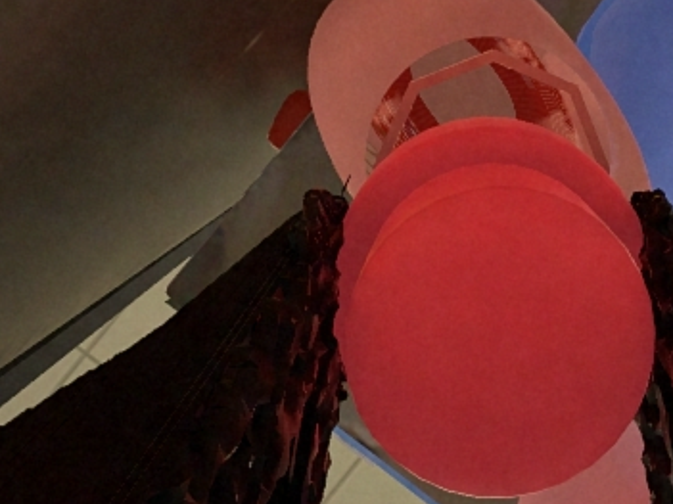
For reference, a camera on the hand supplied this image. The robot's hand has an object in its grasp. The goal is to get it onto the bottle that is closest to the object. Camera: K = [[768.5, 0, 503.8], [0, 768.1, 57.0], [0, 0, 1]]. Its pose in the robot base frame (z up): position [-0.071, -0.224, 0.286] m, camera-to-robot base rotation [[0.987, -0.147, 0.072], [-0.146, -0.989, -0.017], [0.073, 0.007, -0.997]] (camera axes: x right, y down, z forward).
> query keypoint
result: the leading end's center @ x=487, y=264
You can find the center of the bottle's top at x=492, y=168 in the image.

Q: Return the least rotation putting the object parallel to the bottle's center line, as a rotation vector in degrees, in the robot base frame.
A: [1, 0, 0]
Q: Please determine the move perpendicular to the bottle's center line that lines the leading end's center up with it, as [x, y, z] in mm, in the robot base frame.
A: [2.5, 10.8, 0.0]
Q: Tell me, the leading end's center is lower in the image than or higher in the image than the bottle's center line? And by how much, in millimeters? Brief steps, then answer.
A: Leading end at x=487, y=264, bottle at x=492, y=168
Gap along the axis ≈ 5.2 mm
Pushed straight on, it lands at x=485, y=253
Its miss has a component of 85.4 px toward the bottom of the picture
Scale that way ≈ 7.72 px/mm
Offset = 85.4 / 7.72 = 11.1 mm
Answer: 11.1 mm lower
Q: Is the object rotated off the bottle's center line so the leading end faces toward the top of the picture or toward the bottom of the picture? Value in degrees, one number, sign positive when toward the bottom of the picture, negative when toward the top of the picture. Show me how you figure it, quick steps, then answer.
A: Leading end at x=487, y=264
20 mm back along its center line: x=497, y=319
If it were straight, that would be at x=498, y=321
The difference has a component of 2.8 px toward the top of the picture
At about 10.32 px/mm, that's 2.8 / 10.32 = 0.3 mm
Its rear end leans asin(0.3 / 20) = 1° that way, so its leading end points toward the bottom of the picture
Answer: +1
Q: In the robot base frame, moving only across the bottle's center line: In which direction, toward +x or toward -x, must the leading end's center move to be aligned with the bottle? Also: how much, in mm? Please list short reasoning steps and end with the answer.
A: Move to the right ≈ 0.9 mm, along [0.99, -0.15, 0.00]
Move toward the bottom of the picture ≈ -11.1 mm, along [-0.15, -0.99, 0.00]
x: 0.9 × 0.99 + -11.1 × -0.15 = 2.6 mm
Answer: 2.6 mm +x
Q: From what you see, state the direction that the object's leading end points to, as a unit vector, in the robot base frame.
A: [0.00, -0.01, -1.00]
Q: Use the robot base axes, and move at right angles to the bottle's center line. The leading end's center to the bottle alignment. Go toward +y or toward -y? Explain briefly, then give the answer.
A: Move to the right ≈ 0.9 mm, along [0.99, -0.15, 0.00]
Move toward the bottom of the picture ≈ -11.1 mm, along [-0.15, -0.99, 0.00]
y: 0.9 × -0.15 + -11.1 × -0.99 = 10.9 mm
Answer: +y
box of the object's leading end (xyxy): [338, 117, 633, 412]
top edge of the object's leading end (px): x=487, y=116
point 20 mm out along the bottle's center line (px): x=503, y=197
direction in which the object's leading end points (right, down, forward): [-0.07, 0.01, 1.00]
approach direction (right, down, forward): [-0.07, -0.01, 1.00]
